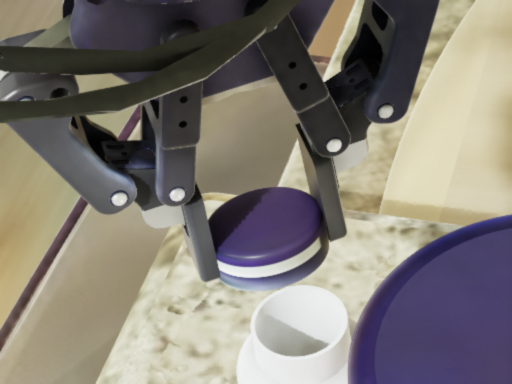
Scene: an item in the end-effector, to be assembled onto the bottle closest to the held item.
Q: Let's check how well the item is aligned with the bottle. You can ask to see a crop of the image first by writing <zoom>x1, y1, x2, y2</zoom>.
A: <zoom>180, 144, 420, 384</zoom>
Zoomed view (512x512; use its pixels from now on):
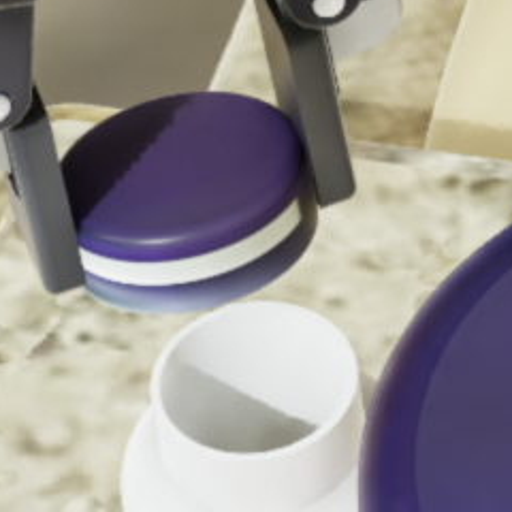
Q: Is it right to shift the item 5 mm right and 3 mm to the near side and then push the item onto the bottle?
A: No. Swing the item's rear end 3° right and 11° to the near side, pivoting on its bottom. Then make that move, and slide it straight on.
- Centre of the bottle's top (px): x=253, y=379
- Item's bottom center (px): x=193, y=236
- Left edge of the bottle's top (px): x=149, y=397
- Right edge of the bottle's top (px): x=357, y=360
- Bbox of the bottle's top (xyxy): [149, 300, 358, 461]
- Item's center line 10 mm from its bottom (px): x=180, y=185
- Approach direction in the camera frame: [0.13, 0.71, 0.70]
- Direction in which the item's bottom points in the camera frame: [0.20, 0.82, 0.54]
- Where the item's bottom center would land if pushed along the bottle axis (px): x=219, y=373
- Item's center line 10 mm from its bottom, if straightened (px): x=185, y=192
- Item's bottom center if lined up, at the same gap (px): x=229, y=242
